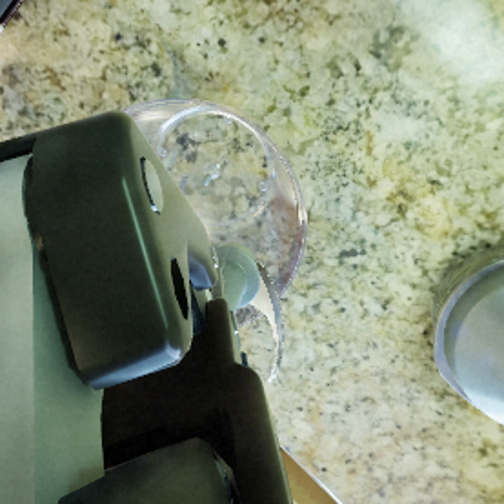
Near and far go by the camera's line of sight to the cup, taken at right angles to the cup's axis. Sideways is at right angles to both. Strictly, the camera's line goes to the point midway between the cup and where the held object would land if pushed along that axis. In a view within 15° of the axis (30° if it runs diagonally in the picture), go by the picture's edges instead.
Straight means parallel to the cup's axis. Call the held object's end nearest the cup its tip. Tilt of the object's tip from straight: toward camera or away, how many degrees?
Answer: Away, 5°

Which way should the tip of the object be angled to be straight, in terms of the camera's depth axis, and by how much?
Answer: Toward the camera, 5°

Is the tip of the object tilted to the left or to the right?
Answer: The tip is tilted to the right.

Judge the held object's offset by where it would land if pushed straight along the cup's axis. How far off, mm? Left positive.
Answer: -34 mm

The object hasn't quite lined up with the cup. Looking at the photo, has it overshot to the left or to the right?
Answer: It has overshot to the right.
